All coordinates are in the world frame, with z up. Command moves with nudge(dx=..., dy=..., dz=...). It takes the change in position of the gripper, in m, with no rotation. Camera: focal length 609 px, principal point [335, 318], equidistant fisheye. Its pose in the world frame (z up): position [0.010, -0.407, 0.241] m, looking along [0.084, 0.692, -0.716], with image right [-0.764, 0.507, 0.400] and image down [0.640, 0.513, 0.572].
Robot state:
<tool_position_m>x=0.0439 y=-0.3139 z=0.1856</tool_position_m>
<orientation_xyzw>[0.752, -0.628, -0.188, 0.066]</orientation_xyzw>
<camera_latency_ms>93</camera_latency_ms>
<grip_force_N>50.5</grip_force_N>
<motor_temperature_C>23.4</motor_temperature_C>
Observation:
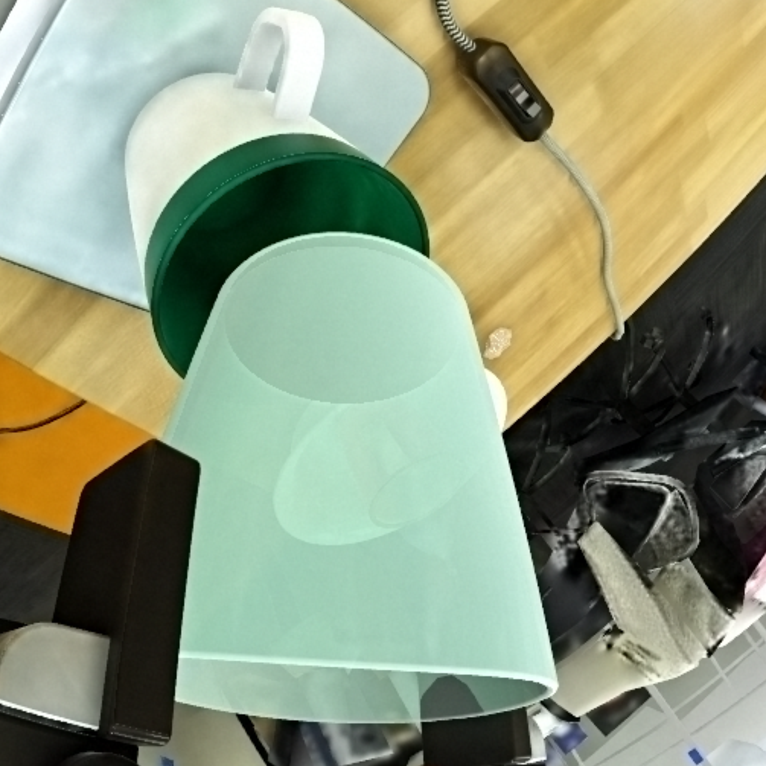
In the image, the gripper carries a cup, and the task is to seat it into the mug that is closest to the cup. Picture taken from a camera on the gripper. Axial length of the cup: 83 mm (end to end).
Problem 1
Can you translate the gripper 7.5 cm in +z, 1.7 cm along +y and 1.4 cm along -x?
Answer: nudge(dx=-0.0140, dy=0.0170, dz=0.0750)
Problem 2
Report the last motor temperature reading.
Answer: 23.4 C
